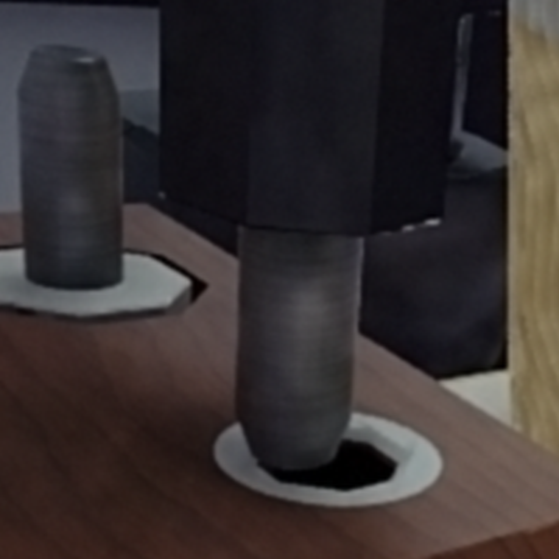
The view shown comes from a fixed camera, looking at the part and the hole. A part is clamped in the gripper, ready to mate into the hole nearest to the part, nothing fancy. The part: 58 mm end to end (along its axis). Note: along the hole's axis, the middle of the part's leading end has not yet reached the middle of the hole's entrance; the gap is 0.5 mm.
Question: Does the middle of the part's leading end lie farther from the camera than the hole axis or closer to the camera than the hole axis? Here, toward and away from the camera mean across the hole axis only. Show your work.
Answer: Bottom at (292, 453), hole at (329, 455)
Gap along the axis ≈ 0.5 mm
Pushed straight in, it lands at (292, 458)
Its miss has a component of 5.8 px closer to the camera
Scale that way ≈ 4.71 px/mm
Offset = 5.8 / 4.71 = 1.2 mm
Final answer: closer
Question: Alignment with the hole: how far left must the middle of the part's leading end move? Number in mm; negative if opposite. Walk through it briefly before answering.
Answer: Bottom at (292, 453), hole at (329, 455)
Gap along the axis ≈ 0.5 mm
Pushed straight in, it lands at (292, 458)
Its miss has a component of 37.5 px left
Scale that way ≈ 11.48 px/mm
Offset = 37.5 / 11.48 = 3.3 mm
Final answer: -3.3
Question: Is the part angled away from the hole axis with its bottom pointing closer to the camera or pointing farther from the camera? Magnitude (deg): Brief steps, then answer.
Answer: Bottom at (292, 453)
30 mm back along its center line: (306, 122)
If it were straight, that would be at (309, 123)
The difference has a component of 0.7 px farther from the camera
At about 2.99 px/mm, that's 0.7 / 2.99 = 0.2 mm
Its tail end leans asin(0.2 / 30) = 0° that way
Final answer: 0°
